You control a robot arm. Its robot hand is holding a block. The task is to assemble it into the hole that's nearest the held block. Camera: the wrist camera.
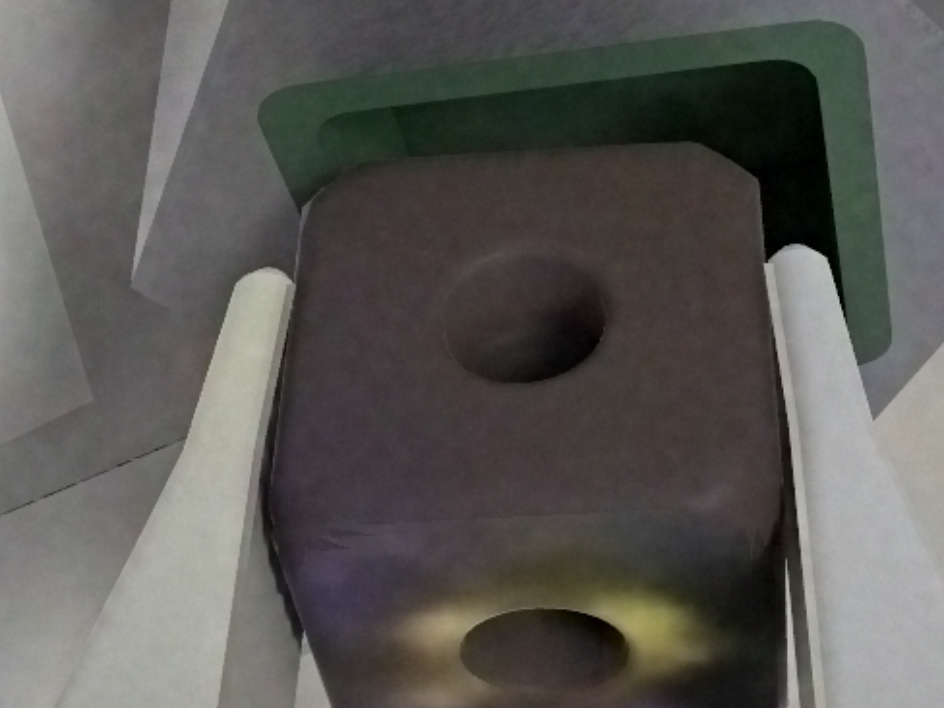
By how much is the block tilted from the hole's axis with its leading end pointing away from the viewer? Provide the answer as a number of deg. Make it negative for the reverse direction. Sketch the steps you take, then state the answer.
Leading end at (548, 279)
30 mm back along its center line: (545, 601)
If it were straight, that would be at (550, 615)
The difference has a component of 13.0 px toward the viewer
At about 6.44 px/mm, that's 13.0 / 6.44 = 2.0 mm
Its back end leans asin(2.0 / 30) = 4° that way, so its leading end points away from the viewer
Answer: +4
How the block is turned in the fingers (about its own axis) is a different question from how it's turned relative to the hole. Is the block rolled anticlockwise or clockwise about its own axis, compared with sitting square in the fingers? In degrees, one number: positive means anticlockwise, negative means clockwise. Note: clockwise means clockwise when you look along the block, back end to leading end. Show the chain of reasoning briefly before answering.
Across its leading end, its midline runs from (343, 291) to (754, 268)
Square in the fingers, that would run from (343, 289) to (754, 270)
So it's rolled about 1° anticlockwise
Answer: +1
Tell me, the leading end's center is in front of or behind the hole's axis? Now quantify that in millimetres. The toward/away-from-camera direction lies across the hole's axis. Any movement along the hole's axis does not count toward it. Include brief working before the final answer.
Leading end at (548, 279), hole at (598, 238)
Gap along the axis ≈ 1.8 mm
Pushed straight in, it lands at (548, 262)
Its miss has a component of 22.5 px away from the viewer
Scale that way ≈ 7.36 px/mm
Offset = 22.5 / 7.36 = 3.1 mm
Answer: 3.1 mm behind
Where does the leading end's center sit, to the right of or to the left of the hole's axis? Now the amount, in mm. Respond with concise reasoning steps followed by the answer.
Leading end at (548, 279), hole at (598, 238)
Gap along the axis ≈ 1.8 mm
Pushed straight in, it lands at (548, 262)
Its miss has a component of 50.3 px to the left
Scale that way ≈ 12.32 px/mm
Offset = 50.3 / 12.32 = 4.1 mm
Answer: 4.1 mm left
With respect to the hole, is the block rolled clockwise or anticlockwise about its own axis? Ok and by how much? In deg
5 degrees clockwise
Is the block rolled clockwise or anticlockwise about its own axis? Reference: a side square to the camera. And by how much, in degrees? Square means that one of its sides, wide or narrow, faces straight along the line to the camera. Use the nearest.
6 degrees anticlockwise
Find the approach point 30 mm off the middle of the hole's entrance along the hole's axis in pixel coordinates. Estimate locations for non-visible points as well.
(606, 572)
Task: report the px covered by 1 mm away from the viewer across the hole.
7.5
